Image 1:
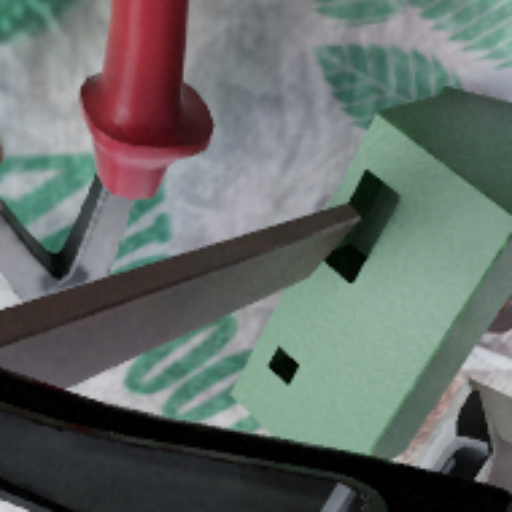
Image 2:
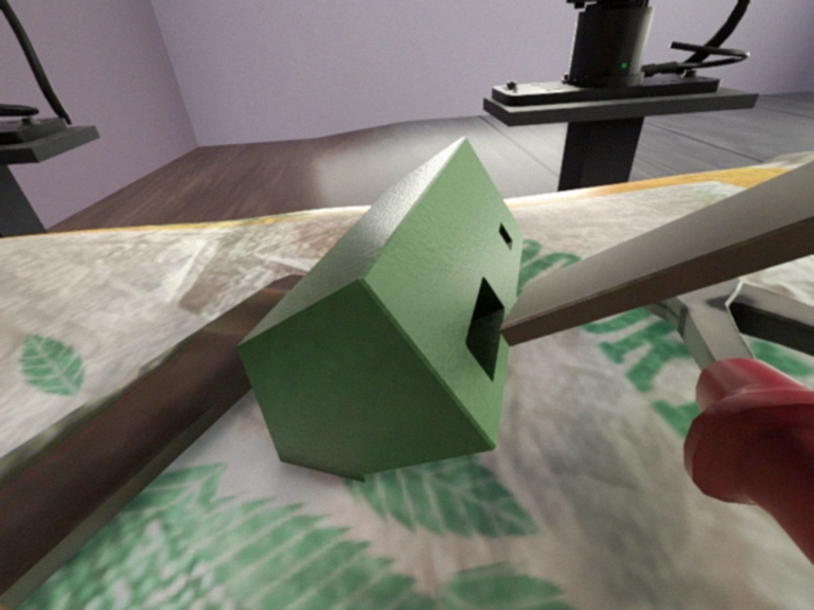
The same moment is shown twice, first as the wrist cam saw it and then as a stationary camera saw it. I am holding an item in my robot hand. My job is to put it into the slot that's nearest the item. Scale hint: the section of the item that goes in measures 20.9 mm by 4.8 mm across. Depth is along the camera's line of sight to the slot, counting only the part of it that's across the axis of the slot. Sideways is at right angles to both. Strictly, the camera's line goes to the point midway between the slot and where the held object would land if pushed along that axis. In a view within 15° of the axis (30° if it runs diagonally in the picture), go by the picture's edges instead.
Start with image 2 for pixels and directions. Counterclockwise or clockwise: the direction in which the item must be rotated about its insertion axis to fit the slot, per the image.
counterclockwise
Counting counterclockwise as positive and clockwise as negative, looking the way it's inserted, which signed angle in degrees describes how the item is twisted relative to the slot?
-9.0°
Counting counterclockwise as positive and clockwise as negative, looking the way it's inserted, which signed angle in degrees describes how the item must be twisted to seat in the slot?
9.0°
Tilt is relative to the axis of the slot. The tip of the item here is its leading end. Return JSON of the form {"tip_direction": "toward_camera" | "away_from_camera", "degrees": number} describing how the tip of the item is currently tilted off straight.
{"tip_direction": "away_from_camera", "degrees": 11.5}
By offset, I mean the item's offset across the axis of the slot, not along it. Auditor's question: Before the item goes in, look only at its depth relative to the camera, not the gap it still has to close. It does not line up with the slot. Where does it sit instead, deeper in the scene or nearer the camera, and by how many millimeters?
Deeper in the scene, 5.7 mm
